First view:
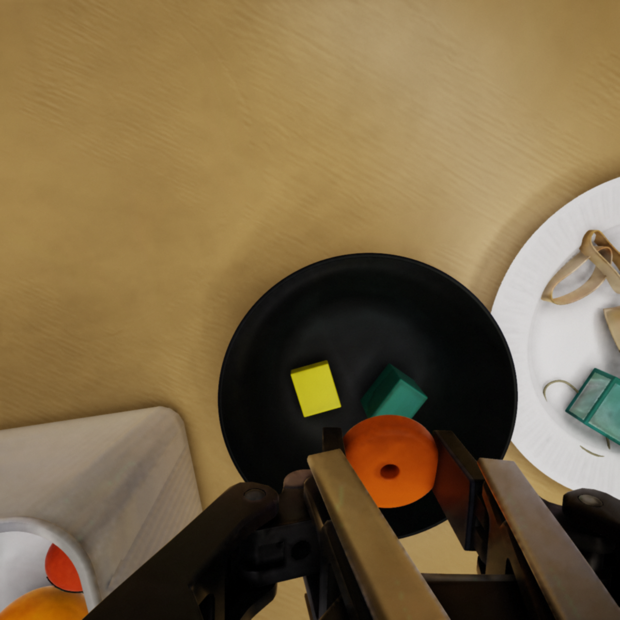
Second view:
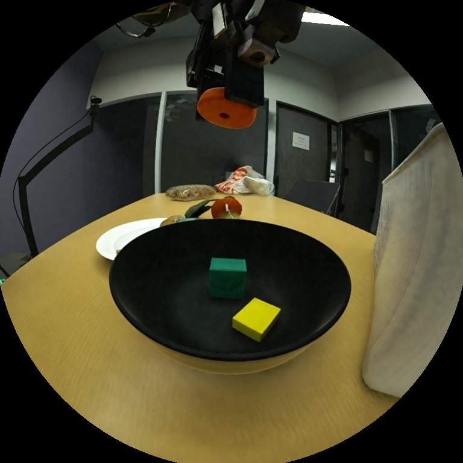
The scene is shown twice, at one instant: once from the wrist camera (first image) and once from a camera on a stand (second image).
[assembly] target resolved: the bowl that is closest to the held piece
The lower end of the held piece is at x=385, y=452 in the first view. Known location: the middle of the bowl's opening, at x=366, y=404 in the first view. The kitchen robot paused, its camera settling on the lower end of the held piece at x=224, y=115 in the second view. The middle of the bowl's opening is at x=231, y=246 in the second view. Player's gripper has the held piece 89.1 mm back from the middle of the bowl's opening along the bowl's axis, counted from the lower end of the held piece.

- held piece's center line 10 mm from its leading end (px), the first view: x=390, y=472
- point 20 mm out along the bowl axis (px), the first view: x=371, y=416
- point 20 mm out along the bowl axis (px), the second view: x=233, y=220
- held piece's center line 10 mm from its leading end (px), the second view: x=228, y=104
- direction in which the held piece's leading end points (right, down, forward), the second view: [-0.27, 0.95, 0.15]
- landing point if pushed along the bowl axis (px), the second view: x=219, y=251
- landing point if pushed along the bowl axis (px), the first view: x=362, y=383
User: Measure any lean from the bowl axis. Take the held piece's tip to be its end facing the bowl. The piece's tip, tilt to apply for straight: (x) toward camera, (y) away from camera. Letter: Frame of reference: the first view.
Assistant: y
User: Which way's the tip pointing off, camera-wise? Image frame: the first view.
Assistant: Toward the camera.
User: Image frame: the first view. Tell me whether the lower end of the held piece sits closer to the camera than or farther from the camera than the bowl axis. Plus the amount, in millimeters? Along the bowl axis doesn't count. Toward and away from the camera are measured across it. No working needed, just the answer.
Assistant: closer, 12.4 mm
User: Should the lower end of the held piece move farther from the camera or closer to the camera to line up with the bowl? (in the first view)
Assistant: farther
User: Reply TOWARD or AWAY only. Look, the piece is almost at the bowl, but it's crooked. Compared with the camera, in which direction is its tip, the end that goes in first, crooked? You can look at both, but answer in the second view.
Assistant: TOWARD
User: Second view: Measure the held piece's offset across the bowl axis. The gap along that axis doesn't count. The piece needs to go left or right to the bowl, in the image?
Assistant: Right
